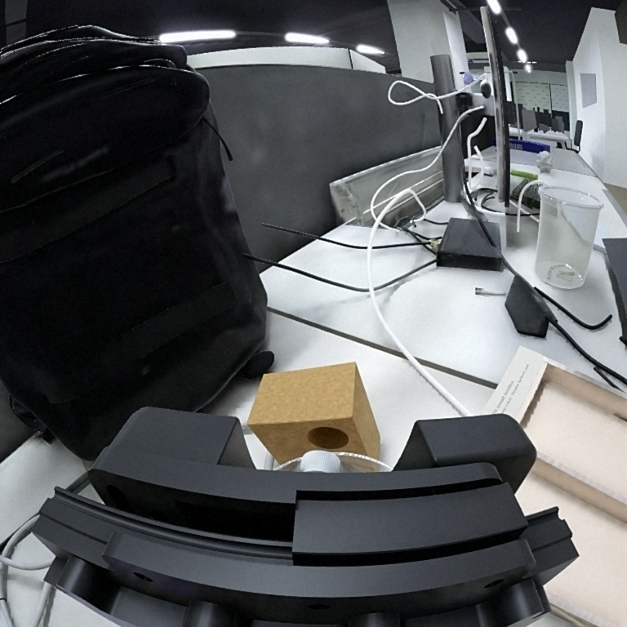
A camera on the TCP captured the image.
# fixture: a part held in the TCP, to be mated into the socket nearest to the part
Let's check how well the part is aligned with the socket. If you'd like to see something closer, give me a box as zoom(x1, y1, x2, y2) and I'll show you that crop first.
zoom(290, 390, 400, 500)
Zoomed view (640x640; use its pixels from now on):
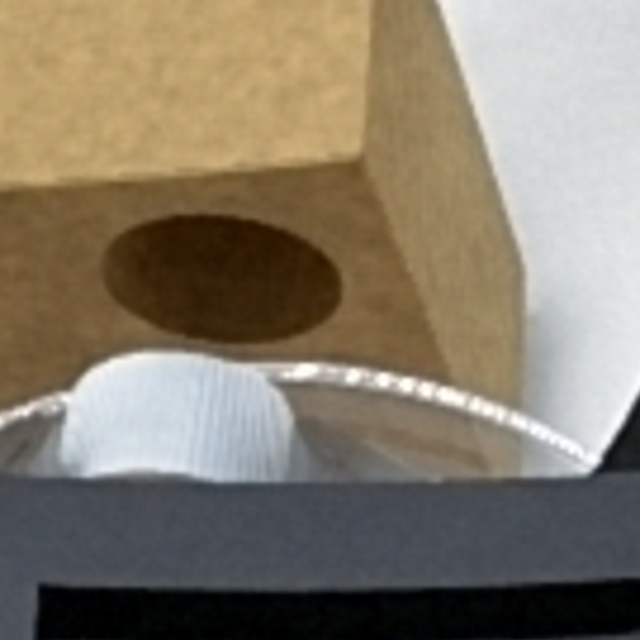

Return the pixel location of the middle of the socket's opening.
(221, 282)

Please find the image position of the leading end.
(181, 411)

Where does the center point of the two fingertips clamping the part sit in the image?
(164, 455)

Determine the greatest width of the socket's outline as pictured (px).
244

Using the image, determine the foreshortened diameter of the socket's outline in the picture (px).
127

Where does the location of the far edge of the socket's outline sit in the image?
(212, 342)

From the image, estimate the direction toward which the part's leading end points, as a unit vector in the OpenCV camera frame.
[0.12, -0.48, 0.87]

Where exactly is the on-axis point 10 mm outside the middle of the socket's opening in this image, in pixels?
(210, 362)

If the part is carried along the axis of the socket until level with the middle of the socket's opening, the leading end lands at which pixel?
(211, 211)

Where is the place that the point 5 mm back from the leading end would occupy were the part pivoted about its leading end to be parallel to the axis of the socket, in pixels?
(174, 458)

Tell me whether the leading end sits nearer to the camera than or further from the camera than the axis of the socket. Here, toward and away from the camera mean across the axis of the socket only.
nearer

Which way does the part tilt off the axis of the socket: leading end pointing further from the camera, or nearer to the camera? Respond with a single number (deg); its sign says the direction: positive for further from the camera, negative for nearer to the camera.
6

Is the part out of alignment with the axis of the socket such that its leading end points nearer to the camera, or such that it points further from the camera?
further

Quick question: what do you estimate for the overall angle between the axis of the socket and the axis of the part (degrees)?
6
